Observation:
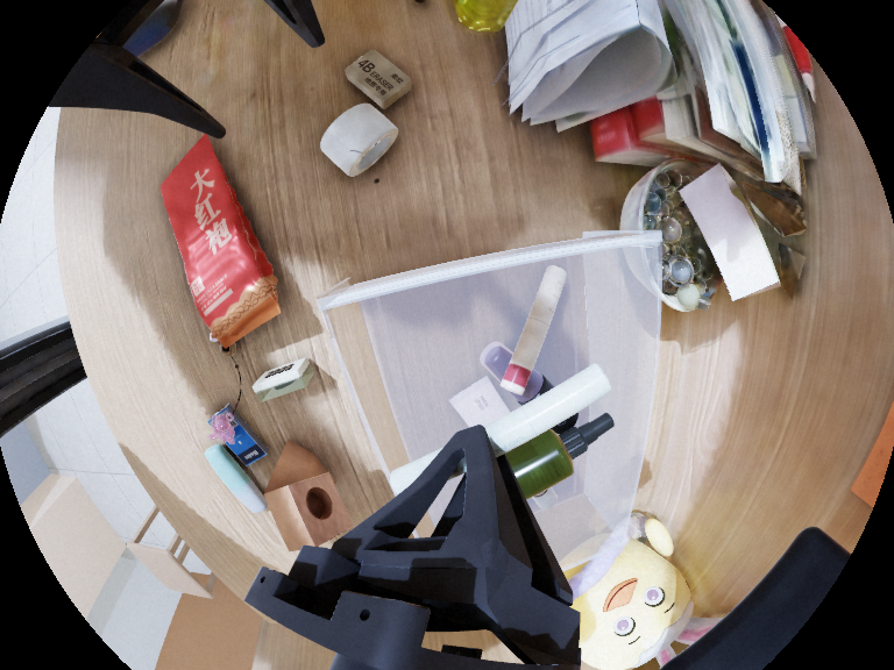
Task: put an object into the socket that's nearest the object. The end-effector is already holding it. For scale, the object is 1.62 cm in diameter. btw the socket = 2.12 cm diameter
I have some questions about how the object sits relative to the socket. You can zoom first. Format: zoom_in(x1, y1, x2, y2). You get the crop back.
zoom_in(270, 420, 450, 600)
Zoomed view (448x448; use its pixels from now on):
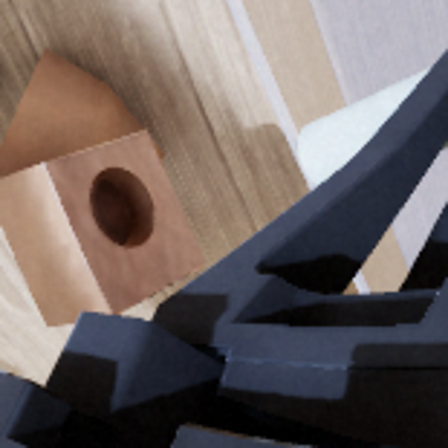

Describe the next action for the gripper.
Swing the object's rear end 3° down in the image, pivoting on its leading end. Move the object 3.9 mm up in the image. Then push it straight in.

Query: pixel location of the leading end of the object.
(322, 160)

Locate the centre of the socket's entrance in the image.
(123, 207)

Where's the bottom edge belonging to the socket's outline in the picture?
(138, 246)

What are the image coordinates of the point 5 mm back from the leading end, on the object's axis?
(341, 151)

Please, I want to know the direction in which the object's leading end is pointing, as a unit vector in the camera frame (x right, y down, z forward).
[-0.83, 0.52, 0.21]

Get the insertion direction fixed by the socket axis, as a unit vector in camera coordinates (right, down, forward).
[-0.84, 0.49, 0.25]

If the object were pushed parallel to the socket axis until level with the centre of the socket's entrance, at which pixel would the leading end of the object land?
(129, 221)

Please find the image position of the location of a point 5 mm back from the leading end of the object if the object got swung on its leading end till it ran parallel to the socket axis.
(341, 153)
